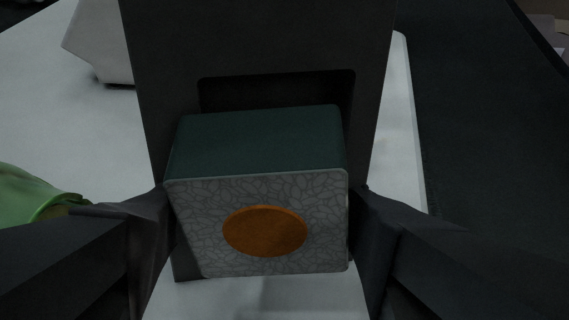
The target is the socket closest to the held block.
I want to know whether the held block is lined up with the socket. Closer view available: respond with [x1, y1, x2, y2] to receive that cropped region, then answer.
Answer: [110, 0, 420, 310]
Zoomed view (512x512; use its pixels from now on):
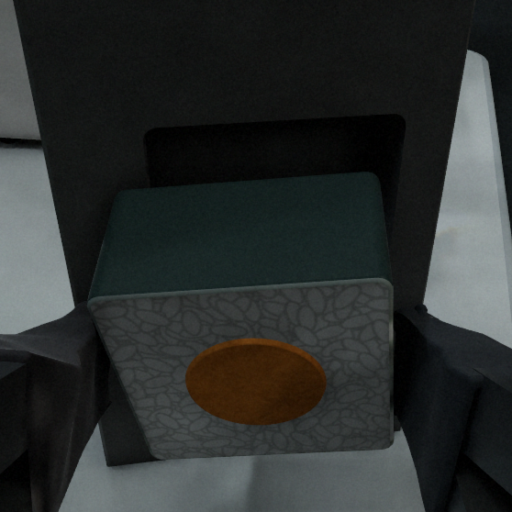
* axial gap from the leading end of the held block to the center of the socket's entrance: 5.7 mm
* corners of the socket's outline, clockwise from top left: (141, 128), (407, 112), (382, 310), (163, 332)
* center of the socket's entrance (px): (276, 230)
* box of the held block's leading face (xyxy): [112, 164, 382, 349]
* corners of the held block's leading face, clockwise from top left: (112, 185), (378, 164), (382, 336), (169, 349)
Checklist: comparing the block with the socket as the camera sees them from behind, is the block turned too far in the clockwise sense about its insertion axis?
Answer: No
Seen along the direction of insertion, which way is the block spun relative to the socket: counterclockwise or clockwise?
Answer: It's spun counterclockwise.
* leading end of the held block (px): (261, 268)
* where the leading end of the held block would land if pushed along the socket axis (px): (256, 246)
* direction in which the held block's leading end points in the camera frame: [0.01, -0.71, 0.71]
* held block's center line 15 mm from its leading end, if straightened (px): (276, 334)
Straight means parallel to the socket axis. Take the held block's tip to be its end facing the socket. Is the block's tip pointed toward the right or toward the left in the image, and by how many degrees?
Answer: Toward the right, 11°
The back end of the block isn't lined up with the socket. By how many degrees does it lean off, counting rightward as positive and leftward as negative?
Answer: -11°
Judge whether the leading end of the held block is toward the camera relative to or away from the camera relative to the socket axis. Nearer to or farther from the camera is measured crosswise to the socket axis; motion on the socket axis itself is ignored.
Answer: away
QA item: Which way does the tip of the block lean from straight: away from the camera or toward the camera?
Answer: The tip leans 5° toward the camera.
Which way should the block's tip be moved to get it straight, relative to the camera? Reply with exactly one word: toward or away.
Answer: away
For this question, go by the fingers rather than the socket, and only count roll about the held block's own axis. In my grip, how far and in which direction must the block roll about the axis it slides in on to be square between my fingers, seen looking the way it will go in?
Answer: 12° clockwise
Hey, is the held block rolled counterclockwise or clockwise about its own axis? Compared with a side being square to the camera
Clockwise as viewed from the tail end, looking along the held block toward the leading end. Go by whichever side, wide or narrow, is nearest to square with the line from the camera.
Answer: counterclockwise
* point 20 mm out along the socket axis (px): (299, 314)
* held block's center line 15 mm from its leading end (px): (257, 344)
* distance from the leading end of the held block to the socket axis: 4.3 mm
